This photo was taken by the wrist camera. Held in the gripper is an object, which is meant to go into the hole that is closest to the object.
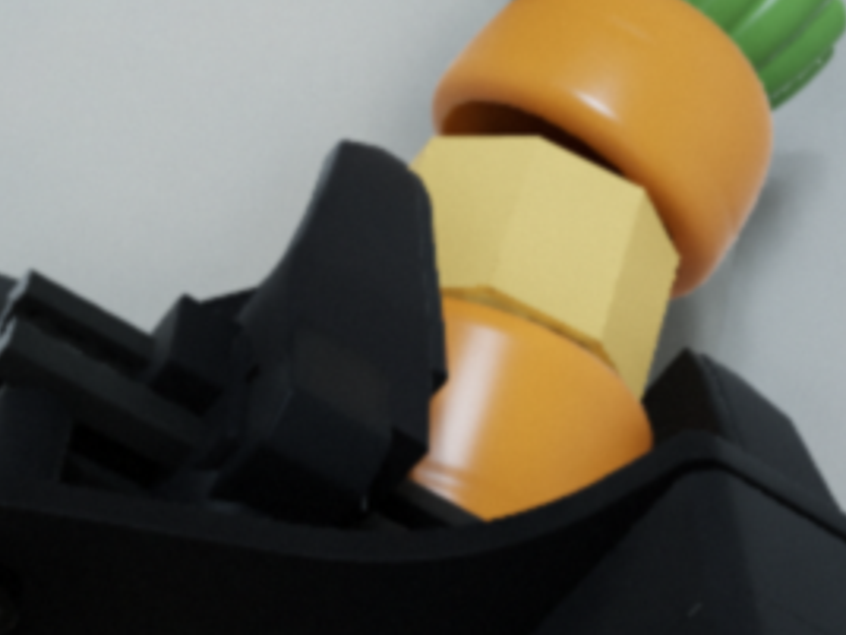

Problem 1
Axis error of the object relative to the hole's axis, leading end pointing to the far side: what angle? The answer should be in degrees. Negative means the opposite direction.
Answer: 9

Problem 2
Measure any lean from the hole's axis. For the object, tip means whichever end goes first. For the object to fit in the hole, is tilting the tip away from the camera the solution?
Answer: No

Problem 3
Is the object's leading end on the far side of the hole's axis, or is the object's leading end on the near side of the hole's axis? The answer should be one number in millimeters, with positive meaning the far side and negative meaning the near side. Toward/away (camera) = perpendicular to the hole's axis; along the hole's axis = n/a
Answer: -4.1

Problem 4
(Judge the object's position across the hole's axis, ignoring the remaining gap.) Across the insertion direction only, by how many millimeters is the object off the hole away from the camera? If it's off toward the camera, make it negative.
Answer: -4.1 mm

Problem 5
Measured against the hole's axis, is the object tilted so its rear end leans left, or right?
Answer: Right

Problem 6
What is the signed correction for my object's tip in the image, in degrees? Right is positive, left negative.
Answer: 16°

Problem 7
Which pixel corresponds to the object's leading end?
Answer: (534, 221)

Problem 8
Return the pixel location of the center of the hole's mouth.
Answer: (557, 199)

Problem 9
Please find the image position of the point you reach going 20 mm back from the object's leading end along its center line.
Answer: (480, 384)

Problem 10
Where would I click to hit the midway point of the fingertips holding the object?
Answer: (493, 370)

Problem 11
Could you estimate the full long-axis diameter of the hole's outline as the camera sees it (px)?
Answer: 282

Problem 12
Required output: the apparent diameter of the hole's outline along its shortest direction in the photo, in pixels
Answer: 117

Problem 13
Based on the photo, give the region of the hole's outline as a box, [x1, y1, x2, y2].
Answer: [442, 100, 677, 292]

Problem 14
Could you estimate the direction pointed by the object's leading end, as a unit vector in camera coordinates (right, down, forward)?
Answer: [0.26, -0.77, 0.59]

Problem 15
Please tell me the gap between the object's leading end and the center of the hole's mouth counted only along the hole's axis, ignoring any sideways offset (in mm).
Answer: 5.6

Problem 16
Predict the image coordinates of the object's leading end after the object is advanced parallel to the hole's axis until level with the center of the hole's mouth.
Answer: (563, 183)
